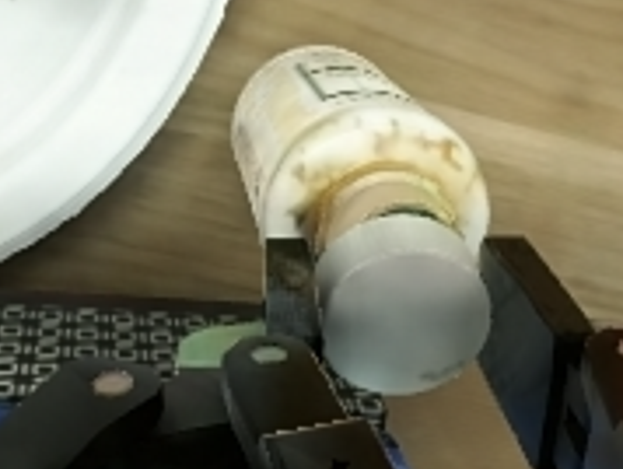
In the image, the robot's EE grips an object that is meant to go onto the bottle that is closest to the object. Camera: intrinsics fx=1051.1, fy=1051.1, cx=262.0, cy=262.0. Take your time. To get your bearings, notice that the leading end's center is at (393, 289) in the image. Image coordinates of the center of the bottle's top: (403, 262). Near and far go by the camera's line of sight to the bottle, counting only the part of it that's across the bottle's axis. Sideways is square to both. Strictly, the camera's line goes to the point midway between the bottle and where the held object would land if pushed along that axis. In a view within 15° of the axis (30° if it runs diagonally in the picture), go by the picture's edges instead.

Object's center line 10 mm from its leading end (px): (403, 323)
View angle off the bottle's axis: 26°
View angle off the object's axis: 33°
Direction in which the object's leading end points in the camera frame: [-0.06, -0.50, 0.87]
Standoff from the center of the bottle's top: 4 mm
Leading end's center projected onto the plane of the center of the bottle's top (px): (387, 279)

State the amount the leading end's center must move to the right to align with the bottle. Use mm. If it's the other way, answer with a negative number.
4

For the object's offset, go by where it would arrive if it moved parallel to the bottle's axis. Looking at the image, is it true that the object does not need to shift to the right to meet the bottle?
No

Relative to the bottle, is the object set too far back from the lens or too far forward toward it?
Too far back from the lens, 1 mm.

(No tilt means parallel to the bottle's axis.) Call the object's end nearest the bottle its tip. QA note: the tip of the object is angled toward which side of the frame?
Right

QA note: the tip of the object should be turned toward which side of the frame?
Left
